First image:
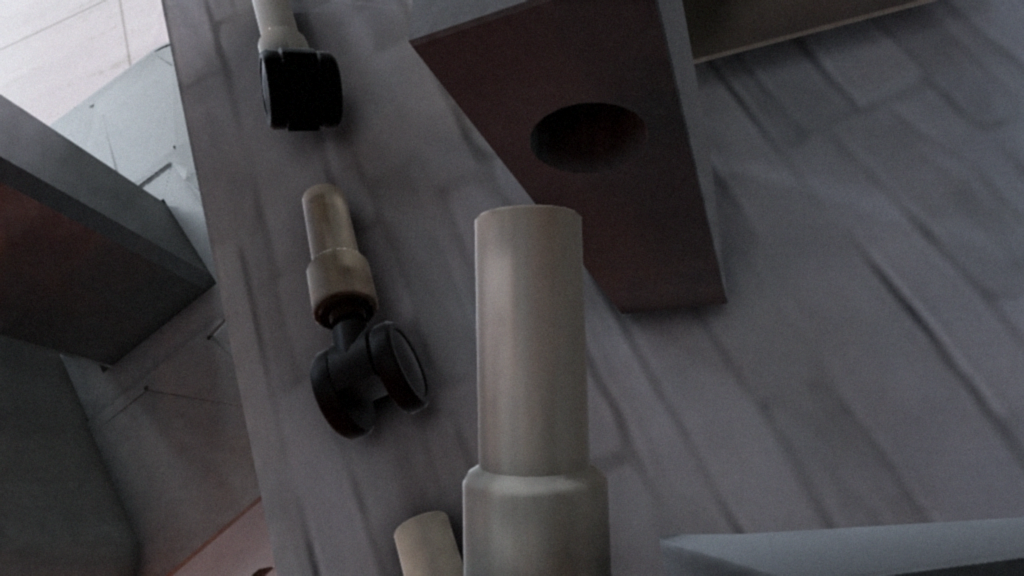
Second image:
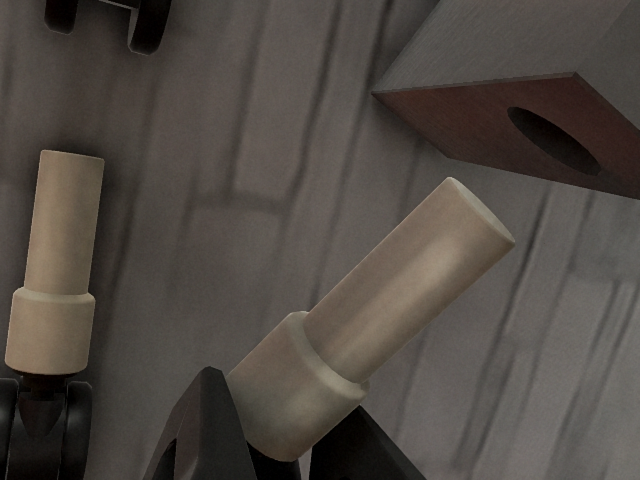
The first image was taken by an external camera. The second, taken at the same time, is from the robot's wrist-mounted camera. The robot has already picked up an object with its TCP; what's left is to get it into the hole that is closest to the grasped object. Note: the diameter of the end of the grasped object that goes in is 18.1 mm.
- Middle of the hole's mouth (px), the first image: [588, 141]
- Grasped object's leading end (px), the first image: [527, 217]
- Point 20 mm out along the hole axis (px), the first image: [591, 247]
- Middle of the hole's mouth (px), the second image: [553, 141]
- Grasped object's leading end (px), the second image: [483, 209]
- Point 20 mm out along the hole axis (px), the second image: [483, 230]
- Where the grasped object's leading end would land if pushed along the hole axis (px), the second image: [553, 119]
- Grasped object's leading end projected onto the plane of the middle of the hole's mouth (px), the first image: [529, 114]
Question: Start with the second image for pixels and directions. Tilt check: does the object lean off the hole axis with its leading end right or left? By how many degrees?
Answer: 9° right
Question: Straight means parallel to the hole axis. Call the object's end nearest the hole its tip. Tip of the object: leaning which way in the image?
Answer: Right
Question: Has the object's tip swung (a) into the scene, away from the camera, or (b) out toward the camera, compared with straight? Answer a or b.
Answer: b
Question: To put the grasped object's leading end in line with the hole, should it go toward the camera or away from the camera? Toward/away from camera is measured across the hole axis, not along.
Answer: Away
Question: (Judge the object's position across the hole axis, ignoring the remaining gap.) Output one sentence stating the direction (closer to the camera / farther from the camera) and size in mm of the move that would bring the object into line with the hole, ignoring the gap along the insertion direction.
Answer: Move it 12 mm farther from the camera.
